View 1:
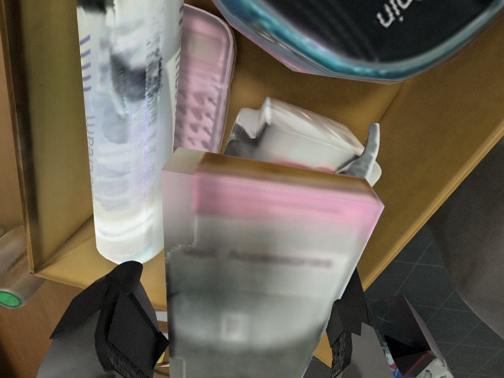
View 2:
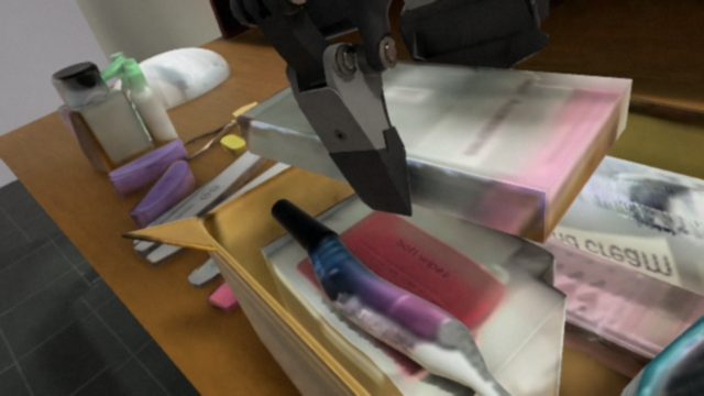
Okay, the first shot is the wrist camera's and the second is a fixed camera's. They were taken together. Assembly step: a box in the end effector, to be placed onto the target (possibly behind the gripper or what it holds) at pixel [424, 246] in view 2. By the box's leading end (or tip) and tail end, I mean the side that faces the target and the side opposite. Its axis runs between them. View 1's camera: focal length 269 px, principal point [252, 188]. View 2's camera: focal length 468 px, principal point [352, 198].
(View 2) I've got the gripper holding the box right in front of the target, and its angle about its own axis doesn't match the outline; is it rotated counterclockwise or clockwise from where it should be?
It's rotated 13° counterclockwise from where it should be.
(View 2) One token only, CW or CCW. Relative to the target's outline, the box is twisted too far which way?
CCW
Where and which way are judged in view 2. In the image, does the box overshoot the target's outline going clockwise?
No.
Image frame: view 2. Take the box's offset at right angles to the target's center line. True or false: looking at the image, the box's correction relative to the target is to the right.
False
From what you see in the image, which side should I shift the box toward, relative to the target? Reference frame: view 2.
The left
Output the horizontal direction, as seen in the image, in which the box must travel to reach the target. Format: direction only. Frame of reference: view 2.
left
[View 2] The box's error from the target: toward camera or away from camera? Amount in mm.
Toward camera, 2.6 mm.
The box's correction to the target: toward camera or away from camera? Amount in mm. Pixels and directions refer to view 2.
Away from camera, 2.6 mm.
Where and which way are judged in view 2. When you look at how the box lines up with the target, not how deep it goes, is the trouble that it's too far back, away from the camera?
No
